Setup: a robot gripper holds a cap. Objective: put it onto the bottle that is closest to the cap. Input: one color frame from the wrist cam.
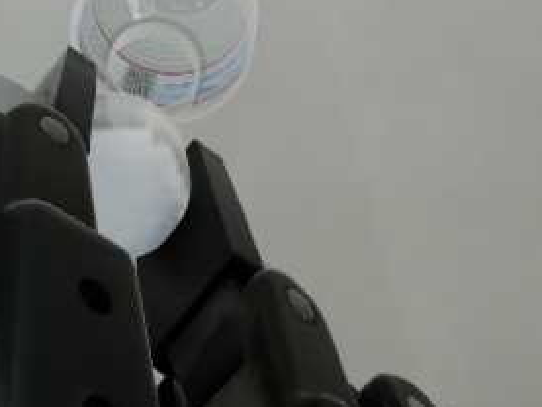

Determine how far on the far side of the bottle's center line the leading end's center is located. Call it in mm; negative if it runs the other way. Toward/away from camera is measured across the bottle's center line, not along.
5.7
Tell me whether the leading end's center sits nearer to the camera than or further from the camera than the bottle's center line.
further
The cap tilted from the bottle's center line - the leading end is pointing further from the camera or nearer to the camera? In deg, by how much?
3° further
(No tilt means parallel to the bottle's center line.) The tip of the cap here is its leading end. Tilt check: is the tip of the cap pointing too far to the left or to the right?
left
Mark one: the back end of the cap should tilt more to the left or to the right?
left
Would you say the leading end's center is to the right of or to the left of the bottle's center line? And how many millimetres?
3.4 mm left
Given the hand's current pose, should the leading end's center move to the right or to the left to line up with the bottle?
right
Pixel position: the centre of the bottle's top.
[150, 82]
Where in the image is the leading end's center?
[112, 161]
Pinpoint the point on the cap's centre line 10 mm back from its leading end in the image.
[112, 189]
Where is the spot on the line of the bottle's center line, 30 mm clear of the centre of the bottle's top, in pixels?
[136, 140]
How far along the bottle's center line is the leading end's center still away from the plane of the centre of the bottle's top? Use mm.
29.5 mm
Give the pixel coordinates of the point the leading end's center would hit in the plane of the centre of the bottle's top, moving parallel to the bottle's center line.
[131, 99]
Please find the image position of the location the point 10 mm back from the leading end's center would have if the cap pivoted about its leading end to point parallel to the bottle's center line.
[103, 189]
